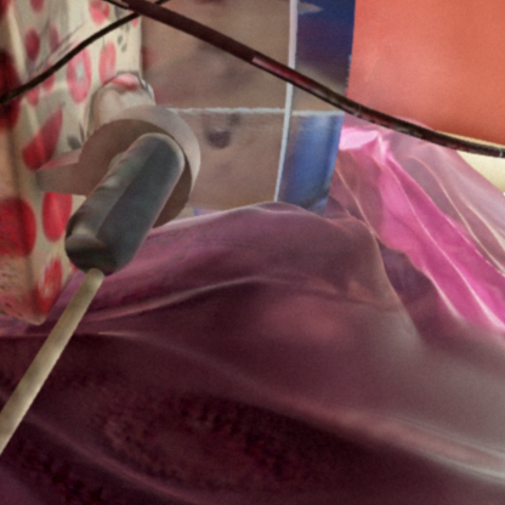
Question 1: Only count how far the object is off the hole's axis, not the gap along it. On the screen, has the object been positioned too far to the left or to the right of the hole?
It has been positioned too far to the right.
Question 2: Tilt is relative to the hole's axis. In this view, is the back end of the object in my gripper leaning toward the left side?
Yes
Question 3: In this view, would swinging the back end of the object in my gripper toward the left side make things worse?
Yes
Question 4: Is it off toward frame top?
Yes
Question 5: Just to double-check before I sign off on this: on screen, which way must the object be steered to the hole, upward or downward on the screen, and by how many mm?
Downward, 13.8 mm
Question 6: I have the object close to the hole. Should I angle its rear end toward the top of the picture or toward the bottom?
Top
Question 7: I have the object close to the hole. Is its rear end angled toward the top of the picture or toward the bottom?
Bottom
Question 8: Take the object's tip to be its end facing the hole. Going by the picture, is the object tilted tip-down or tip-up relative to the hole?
tip-up
